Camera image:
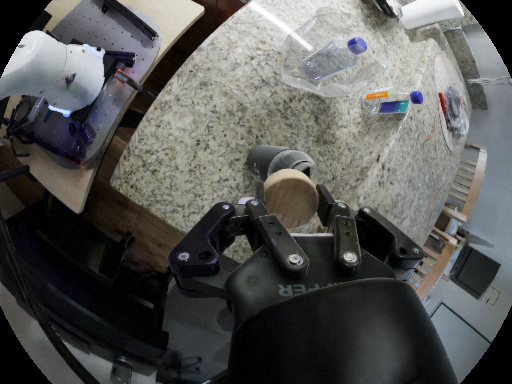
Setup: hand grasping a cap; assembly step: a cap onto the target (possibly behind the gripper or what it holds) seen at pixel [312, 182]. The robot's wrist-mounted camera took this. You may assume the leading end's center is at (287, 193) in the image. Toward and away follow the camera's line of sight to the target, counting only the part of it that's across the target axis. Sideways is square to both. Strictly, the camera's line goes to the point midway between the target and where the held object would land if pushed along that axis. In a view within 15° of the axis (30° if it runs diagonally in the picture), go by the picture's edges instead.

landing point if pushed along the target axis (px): (277, 186)
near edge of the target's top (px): (297, 174)
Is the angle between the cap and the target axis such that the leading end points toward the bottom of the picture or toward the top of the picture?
up
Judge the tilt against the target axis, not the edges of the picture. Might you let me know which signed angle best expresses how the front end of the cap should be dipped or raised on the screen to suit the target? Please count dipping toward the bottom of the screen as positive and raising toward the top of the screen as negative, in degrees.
+12.9°
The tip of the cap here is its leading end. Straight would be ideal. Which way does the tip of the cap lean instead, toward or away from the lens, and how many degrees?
Away from the lens, 8.7°
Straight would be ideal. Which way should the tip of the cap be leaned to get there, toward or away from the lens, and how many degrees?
Toward the lens, 8.7°
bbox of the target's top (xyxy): [295, 164, 327, 200]
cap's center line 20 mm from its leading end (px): (290, 203)
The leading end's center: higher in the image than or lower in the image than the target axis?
lower
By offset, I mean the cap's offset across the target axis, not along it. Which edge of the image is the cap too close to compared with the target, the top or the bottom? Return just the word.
bottom
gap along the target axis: 29 mm
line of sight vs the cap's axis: 24.7°
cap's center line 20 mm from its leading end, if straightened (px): (296, 200)
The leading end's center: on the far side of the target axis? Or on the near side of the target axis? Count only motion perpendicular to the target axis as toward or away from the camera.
near side
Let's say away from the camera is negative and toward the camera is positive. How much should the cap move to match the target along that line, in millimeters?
-37 mm
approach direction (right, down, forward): [-0.22, -0.26, 0.94]
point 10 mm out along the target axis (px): (316, 184)
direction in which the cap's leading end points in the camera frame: [0.01, -0.39, 0.92]
